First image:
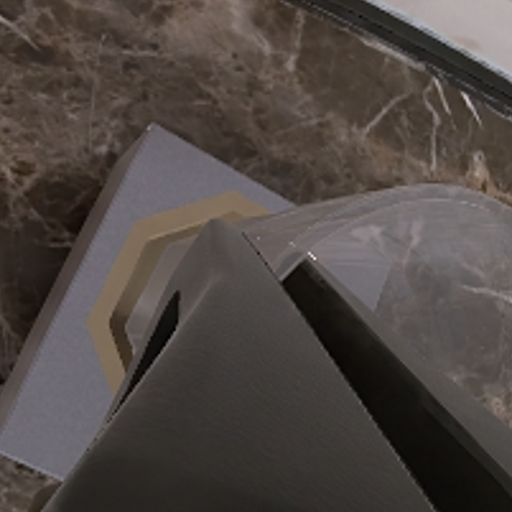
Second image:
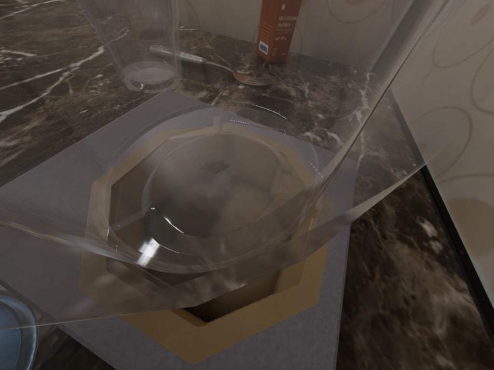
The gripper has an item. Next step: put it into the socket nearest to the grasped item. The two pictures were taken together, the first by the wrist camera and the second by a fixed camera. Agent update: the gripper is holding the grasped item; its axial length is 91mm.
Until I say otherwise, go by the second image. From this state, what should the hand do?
Swing the item's rear end 10 degrees right and 3 degrees toward the camera, pivoting on its leading end. Then slide it straight in.
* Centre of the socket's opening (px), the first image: (227, 329)
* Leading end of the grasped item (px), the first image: (237, 331)
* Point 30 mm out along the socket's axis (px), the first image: (269, 330)
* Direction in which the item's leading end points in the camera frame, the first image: [-0.31, 0.00, 0.95]
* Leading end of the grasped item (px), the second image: (217, 180)
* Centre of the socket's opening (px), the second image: (219, 196)
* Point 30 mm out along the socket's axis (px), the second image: (218, 125)
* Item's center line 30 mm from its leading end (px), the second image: (186, 79)
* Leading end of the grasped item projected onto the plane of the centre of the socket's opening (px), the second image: (218, 195)
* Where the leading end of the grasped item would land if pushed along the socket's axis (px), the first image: (226, 330)

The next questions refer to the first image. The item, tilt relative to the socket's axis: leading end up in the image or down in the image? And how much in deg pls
Up, 11 degrees
